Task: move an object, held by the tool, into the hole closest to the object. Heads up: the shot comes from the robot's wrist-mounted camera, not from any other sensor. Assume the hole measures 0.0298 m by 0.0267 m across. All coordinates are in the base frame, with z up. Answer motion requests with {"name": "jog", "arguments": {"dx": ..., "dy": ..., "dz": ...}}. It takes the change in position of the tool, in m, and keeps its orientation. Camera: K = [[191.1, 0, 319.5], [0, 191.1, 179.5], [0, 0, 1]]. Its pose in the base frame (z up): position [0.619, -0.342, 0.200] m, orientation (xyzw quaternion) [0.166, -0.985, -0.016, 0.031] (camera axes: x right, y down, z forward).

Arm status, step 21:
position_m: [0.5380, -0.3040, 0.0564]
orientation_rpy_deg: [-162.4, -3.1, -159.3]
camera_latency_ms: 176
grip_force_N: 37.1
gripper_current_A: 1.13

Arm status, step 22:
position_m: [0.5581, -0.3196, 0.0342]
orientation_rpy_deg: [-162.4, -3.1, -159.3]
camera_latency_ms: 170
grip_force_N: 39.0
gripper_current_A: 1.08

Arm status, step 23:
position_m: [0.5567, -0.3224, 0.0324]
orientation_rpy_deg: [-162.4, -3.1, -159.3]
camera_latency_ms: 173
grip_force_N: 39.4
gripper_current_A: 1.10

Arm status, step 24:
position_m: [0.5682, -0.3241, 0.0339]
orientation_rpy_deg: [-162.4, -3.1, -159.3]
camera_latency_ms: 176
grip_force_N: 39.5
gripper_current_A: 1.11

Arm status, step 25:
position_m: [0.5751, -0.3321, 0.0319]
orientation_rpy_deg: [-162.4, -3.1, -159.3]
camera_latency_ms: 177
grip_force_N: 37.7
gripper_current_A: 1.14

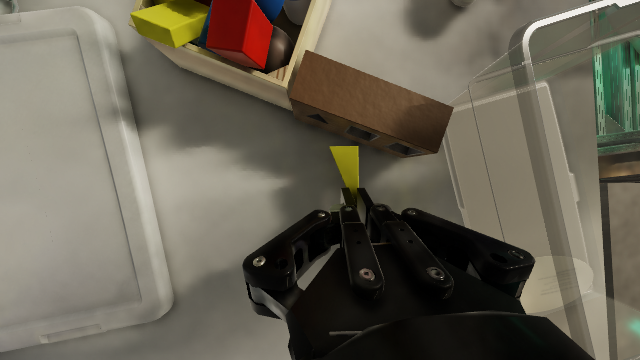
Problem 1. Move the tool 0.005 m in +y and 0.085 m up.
{"name": "jog", "arguments": {"dx": 0.0000, "dy": 0.0050, "dz": 0.0850}}

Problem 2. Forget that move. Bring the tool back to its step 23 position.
{"name": "jog", "arguments": {"dx": -0.0184, "dy": 0.0097, "dz": 0.0005}}
